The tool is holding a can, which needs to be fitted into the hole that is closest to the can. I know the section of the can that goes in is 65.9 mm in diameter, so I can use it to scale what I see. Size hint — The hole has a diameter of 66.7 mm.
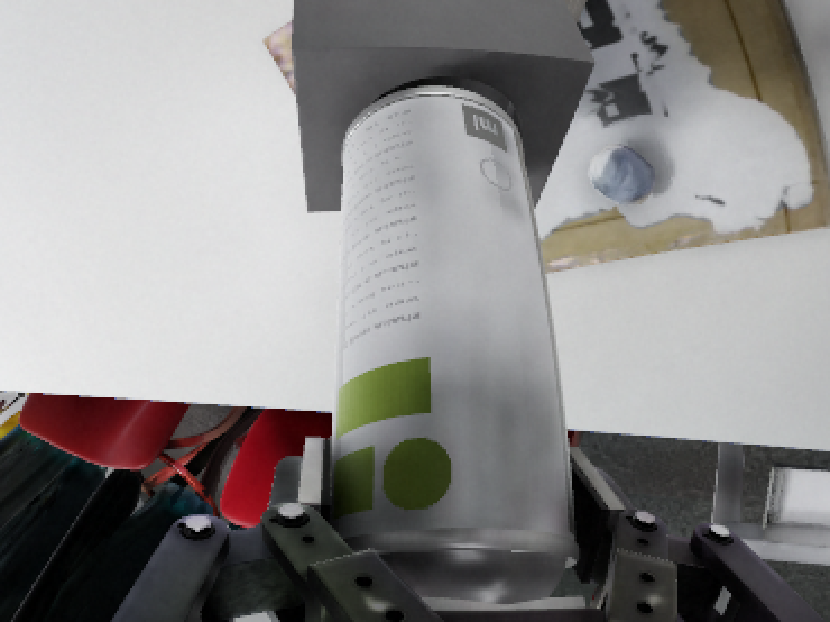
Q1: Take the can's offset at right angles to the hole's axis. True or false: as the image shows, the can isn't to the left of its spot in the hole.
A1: False
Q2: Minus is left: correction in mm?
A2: 3 mm
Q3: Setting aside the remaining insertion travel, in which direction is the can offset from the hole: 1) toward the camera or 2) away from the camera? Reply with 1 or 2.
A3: 1
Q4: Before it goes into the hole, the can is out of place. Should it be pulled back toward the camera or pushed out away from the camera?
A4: Pushed out
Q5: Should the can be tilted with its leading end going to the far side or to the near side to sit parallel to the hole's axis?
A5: near side
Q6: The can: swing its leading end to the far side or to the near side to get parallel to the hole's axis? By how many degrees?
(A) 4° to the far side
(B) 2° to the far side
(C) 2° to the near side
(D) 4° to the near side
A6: D
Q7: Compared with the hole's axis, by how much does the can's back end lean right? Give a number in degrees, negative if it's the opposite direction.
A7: -3
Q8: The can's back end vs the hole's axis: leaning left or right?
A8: left
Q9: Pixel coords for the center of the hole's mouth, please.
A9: (438, 140)
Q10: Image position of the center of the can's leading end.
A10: (432, 156)
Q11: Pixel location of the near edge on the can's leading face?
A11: (419, 86)
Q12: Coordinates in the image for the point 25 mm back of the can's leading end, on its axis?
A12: (436, 205)
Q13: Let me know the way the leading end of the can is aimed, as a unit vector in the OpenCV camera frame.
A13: [0.04, -0.94, 0.35]
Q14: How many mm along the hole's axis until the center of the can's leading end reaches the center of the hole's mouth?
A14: 16 mm
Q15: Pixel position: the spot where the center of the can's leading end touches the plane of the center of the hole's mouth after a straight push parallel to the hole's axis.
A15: (427, 127)
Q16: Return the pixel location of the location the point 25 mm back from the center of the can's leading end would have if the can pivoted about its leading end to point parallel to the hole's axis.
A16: (441, 208)
